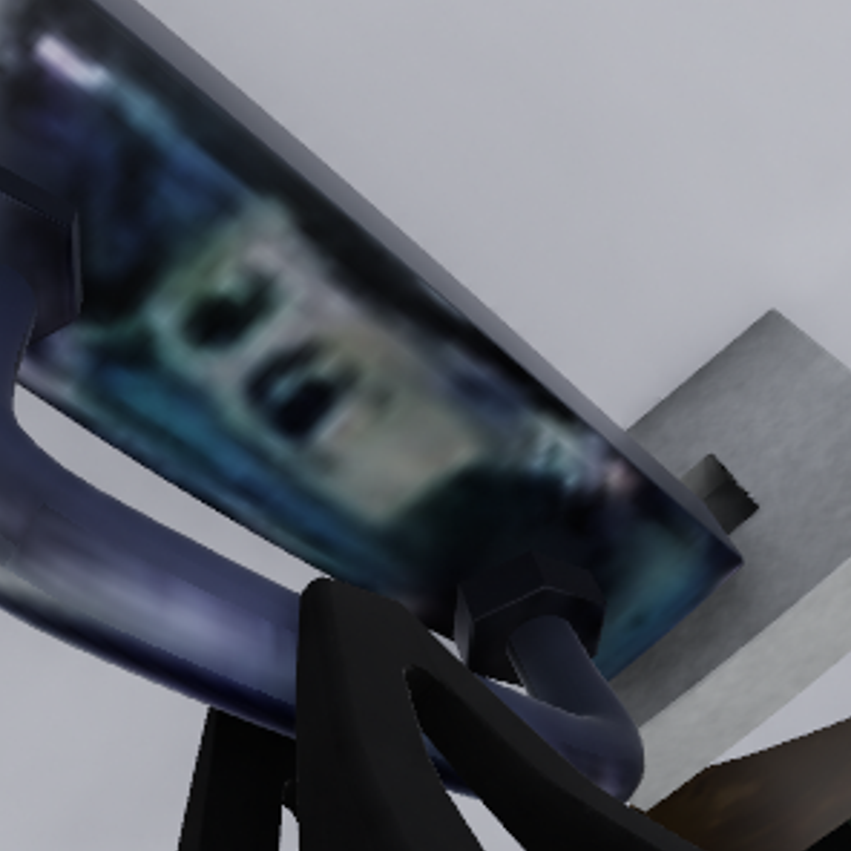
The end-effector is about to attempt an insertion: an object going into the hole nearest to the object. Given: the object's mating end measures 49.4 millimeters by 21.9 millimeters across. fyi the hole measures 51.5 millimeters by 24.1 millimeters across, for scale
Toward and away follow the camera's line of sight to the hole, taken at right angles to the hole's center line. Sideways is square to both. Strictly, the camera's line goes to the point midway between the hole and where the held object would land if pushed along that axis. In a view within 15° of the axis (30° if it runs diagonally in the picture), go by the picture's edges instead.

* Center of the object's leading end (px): (646, 604)
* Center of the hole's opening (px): (652, 547)
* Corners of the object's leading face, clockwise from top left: (554, 639), (704, 502), (749, 563), (585, 706)
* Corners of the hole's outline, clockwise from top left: (551, 582), (711, 451), (761, 507), (588, 647)
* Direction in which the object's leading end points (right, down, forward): [0.61, 0.54, 0.58]
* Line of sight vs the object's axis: 43 deg
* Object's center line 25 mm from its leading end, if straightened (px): (588, 551)
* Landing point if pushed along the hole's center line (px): (657, 614)
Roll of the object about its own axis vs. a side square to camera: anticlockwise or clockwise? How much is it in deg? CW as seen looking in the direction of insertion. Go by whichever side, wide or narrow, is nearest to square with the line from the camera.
21 deg clockwise
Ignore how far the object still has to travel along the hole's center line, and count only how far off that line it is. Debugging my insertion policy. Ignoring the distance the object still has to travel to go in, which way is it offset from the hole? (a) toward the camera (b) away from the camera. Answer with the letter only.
a
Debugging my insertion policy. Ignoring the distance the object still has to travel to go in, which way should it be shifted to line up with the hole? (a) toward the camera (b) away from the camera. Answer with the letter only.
b
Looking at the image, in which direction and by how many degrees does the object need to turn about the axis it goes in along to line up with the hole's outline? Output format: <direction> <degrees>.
counterclockwise 3
